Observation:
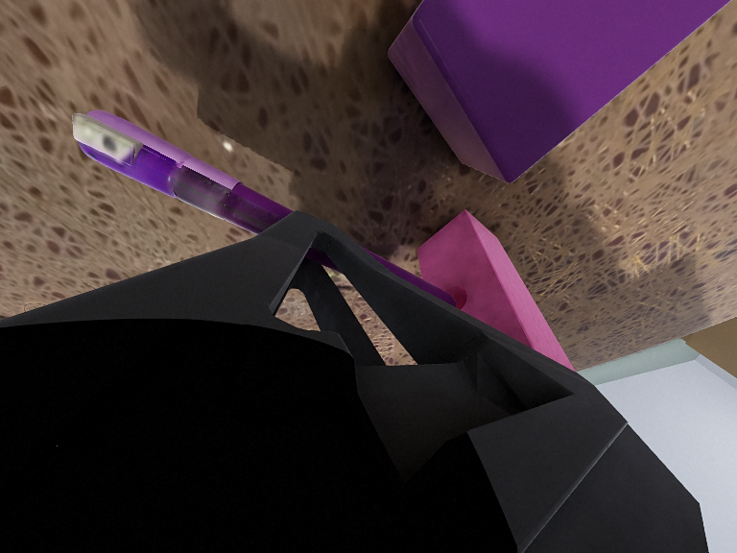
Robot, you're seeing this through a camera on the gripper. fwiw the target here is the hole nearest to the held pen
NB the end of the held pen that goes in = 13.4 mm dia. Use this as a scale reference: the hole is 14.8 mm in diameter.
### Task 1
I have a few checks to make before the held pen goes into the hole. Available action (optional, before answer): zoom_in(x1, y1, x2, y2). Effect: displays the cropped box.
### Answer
zoom_in(390, 270, 490, 370)
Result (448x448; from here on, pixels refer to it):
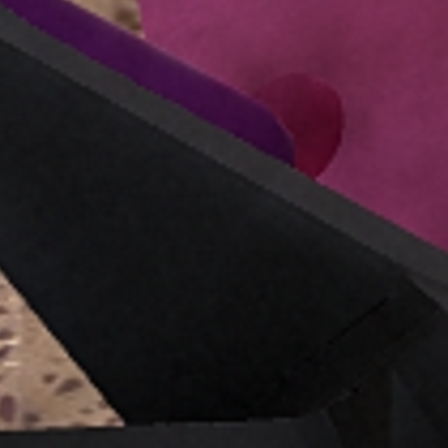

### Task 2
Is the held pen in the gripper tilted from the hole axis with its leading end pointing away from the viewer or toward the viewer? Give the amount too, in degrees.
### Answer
4° toward

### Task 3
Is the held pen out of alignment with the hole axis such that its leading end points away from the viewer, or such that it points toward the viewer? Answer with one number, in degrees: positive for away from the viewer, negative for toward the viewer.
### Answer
-4

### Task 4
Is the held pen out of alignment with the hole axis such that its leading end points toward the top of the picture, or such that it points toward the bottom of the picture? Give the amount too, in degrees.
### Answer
3° up
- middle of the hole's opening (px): [283, 133]
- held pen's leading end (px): [255, 167]
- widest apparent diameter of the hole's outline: 135 px
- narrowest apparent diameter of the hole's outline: 103 px
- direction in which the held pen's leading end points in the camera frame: [0.85, 0.40, 0.35]
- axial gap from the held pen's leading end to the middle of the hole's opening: 1.6 mm
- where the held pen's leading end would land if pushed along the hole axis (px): [264, 173]
